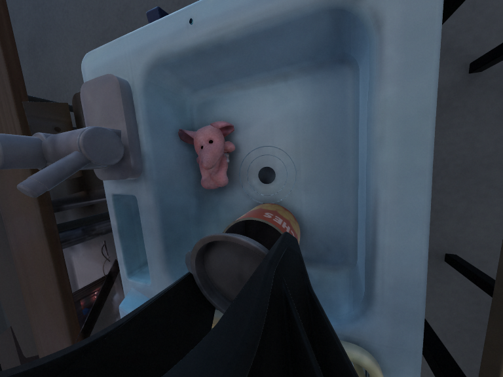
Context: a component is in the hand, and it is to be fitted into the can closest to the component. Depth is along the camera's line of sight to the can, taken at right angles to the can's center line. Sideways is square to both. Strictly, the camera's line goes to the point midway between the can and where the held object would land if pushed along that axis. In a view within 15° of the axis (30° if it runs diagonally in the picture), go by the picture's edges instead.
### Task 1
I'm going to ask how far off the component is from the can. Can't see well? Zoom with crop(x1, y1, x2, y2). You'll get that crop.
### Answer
crop(160, 170, 340, 350)
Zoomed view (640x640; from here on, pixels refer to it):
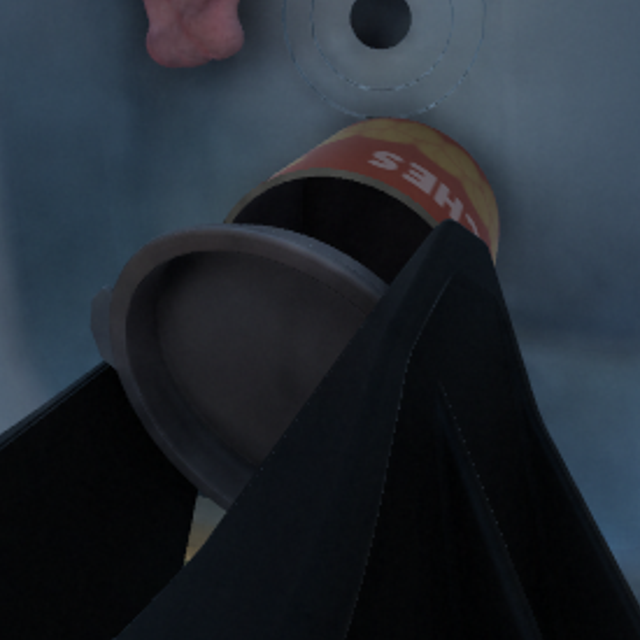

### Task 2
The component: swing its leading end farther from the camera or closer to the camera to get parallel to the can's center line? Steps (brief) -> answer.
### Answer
If it were straight, the component would be seen about 41° from end-on
It's seen about 52° from end-on
Its tail end leans 52 - 41 = 11° farther from the camera, so its leading end points closer to the camera
So: farther

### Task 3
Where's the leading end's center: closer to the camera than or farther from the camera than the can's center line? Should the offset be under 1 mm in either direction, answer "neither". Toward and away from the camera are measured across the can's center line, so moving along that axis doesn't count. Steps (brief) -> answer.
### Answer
Leading end at x=291, y=368, can at x=335, y=308
Gap along the axis ≈ 25.8 mm
Pushed straight in, it lands at x=338, y=295
Its miss has a component of 12.0 px closer to the camera
Scale that way ≈ 4.03 px/mm
Offset = 12.0 / 4.03 = 3.0 mm
So: closer
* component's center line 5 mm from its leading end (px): x=278, y=390
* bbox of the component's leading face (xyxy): [156, 223, 456, 499]
